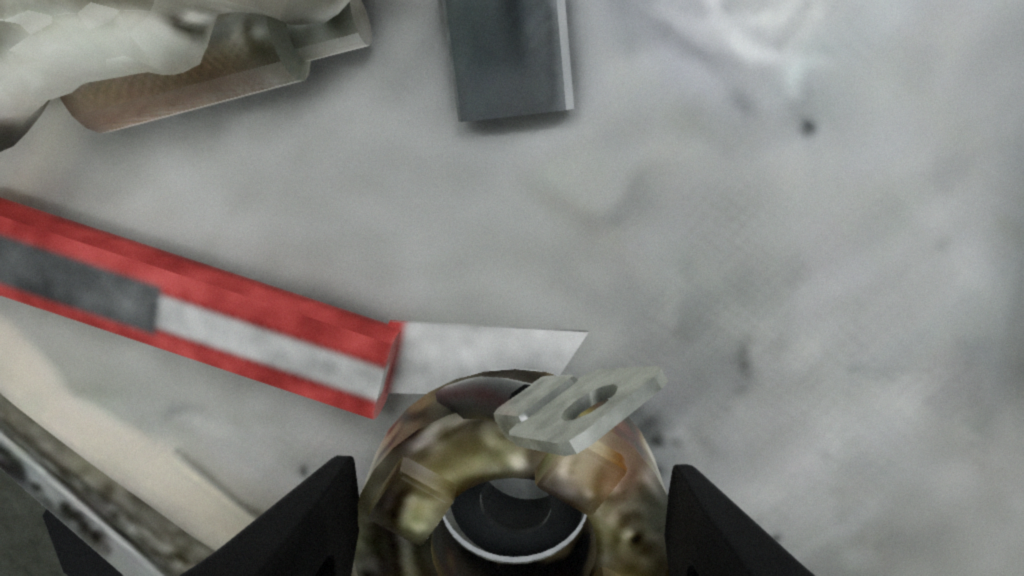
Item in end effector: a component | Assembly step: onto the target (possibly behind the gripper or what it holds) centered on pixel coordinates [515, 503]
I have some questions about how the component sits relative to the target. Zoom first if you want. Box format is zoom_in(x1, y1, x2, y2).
zoom_in(360, 126, 810, 576)
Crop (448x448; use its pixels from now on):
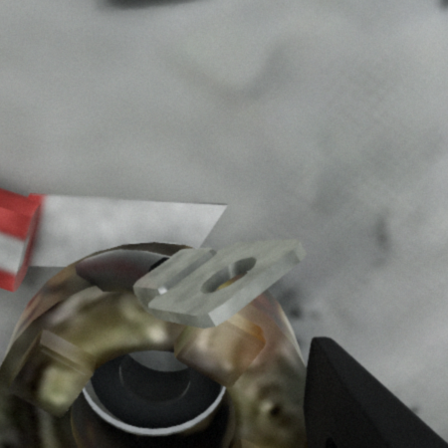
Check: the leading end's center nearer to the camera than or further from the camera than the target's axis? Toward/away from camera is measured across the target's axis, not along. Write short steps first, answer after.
Leading end at [153, 367], target at [154, 375]
Gap along the axis ≈ 3.3 mm
Pushed straight on, it lands at [155, 357]
Its miss has a component of 18.2 px nearer to the camera
Scale that way ≈ 4.4 px/mm
Offset = 18.2 / 4.4 = 4.1 mm
=> nearer
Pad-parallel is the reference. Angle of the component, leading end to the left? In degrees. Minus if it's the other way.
+1
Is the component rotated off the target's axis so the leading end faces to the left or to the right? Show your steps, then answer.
Leading end at [153, 367]
20 mm back along its center line: [152, 442]
If it were straight, that would be at [137, 440]
The difference has a component of 15.6 px to the right
At about 6.27 px/mm, that's 15.6 / 6.27 = 2.5 mm
Its rear end leans asin(2.5 / 20) = 7° that way, so its leading end points to the left
=> left
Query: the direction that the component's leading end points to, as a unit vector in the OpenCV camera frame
[0.01, -0.31, 0.95]
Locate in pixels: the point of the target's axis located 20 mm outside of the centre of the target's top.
[138, 447]
